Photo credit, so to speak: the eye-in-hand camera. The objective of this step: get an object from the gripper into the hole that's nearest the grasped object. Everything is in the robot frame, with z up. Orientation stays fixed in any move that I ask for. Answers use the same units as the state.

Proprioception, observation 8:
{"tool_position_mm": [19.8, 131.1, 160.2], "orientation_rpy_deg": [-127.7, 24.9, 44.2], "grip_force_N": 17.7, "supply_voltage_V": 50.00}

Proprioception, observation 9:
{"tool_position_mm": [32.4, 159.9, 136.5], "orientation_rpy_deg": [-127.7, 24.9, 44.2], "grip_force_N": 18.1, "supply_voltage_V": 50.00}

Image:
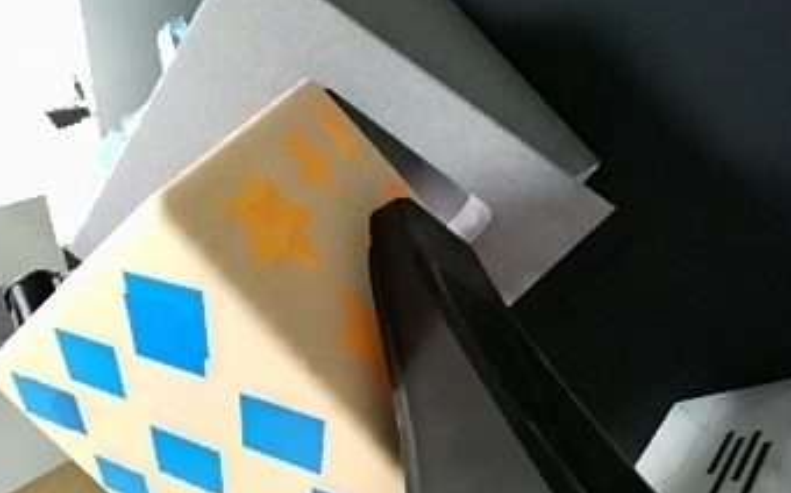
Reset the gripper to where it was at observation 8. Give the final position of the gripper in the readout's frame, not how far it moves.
[19.8, 131.1, 160.2]

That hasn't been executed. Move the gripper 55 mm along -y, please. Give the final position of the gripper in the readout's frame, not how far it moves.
[32.4, 104.9, 136.5]
